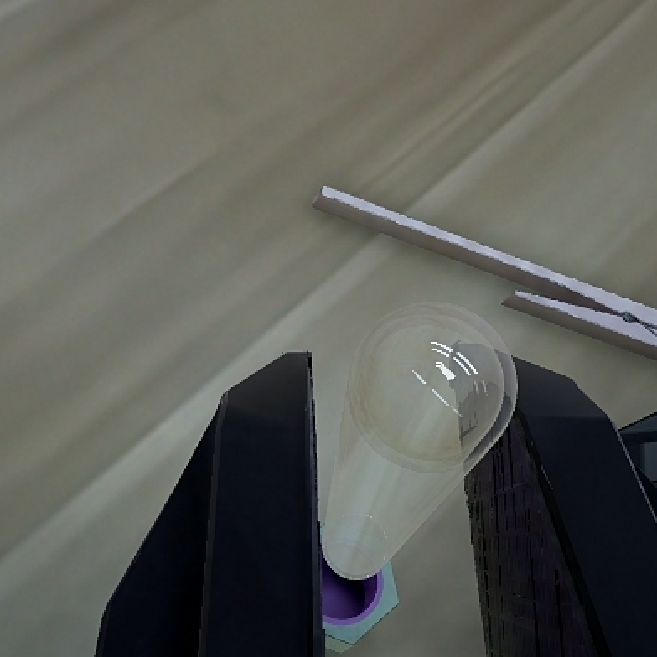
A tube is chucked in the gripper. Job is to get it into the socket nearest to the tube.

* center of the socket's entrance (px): (340, 580)
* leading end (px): (355, 544)
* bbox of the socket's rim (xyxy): [304, 543, 377, 619]
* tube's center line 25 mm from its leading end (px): (361, 533)
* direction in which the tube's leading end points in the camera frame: [0.03, 0.34, 0.94]

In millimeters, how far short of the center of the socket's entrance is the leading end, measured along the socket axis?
Hard to tell from nearly end-on: probably 0 to 23 mm. A side view would settle it.
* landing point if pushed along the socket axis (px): (355, 546)

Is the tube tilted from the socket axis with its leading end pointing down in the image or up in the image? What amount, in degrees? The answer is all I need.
2° up

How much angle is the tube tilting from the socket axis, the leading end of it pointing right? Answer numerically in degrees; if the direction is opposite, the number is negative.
+1

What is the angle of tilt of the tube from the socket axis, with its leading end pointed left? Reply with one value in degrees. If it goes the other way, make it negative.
-1

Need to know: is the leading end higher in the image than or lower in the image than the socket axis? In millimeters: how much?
7.4 mm higher
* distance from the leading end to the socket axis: 8.1 mm
